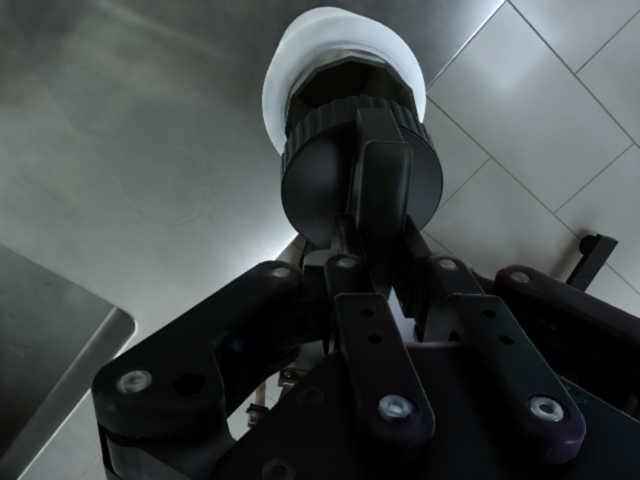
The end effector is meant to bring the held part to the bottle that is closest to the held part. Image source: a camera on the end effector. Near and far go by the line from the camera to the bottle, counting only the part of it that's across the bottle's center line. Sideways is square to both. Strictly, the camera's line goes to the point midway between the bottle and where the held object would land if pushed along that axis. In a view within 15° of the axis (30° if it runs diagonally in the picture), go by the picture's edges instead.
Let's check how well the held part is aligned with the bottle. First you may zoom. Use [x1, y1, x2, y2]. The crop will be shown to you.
[140, 0, 490, 350]
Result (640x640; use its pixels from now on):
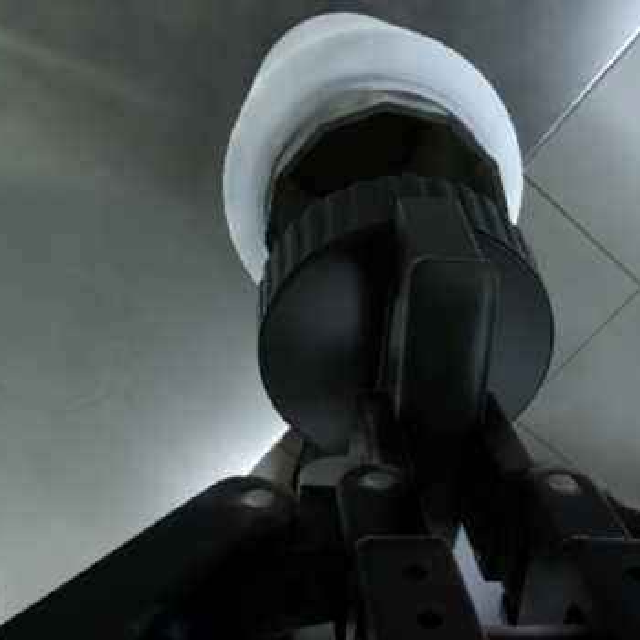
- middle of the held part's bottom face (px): (396, 308)
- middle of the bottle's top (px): (387, 234)
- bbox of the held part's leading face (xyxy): [257, 174, 537, 416]
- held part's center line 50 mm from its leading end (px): (421, 438)
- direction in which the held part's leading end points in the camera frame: [-0.04, -0.64, 0.76]
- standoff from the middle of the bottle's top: 13.3 mm
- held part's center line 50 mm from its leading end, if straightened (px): (424, 394)
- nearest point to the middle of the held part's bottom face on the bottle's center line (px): (393, 249)
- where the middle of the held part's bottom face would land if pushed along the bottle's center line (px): (391, 291)

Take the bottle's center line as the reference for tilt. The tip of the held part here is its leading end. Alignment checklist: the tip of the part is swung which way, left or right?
right

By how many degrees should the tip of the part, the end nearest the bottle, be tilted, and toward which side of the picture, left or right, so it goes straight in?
4.0° to the left

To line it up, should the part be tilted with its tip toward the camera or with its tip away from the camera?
Tilt it 11.1° with its tip away from the camera.

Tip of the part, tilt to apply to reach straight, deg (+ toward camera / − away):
-11.1°

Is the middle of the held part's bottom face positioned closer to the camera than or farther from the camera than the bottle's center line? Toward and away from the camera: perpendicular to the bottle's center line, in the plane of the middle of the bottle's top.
farther

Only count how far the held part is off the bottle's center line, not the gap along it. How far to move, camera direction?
14.4 mm toward the camera.
